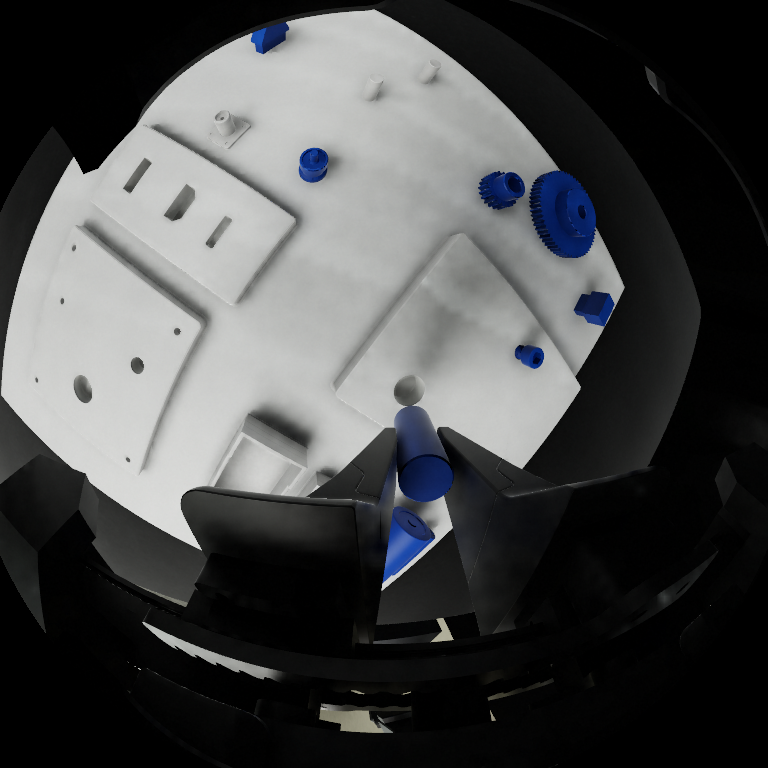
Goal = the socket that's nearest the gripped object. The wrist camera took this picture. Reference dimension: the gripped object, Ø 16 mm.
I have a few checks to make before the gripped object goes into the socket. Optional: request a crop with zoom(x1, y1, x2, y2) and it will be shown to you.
zoom(330, 330, 500, 500)
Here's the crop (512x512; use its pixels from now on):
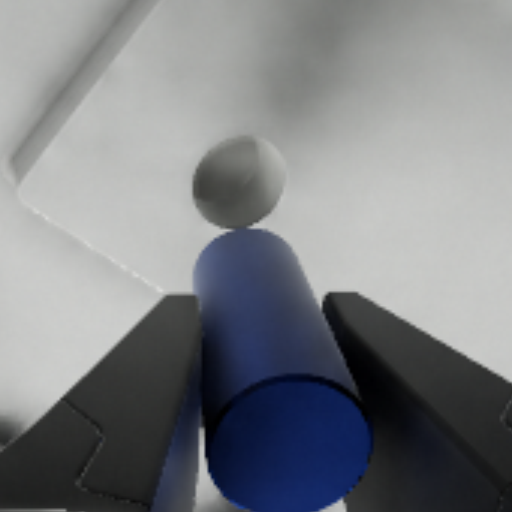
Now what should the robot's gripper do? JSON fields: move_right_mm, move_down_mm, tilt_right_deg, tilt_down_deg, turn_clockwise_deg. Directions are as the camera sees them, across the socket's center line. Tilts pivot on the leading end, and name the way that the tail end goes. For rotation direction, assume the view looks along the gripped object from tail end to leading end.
{"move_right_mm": 7.6, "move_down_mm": -5.1, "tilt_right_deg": 15, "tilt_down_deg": 7, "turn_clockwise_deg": 0}
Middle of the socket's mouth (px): (240, 183)
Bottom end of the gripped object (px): (247, 279)
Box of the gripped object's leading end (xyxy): [191, 226, 301, 330]
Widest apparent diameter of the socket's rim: 98 px
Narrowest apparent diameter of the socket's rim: 86 px
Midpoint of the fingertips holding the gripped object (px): (247, 332)
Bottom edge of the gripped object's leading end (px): (245, 330)
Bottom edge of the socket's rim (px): (238, 229)
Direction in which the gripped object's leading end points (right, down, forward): [0.01, -0.20, 0.98]
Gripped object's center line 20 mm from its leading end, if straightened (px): (300, 347)
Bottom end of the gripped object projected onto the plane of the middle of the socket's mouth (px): (197, 215)
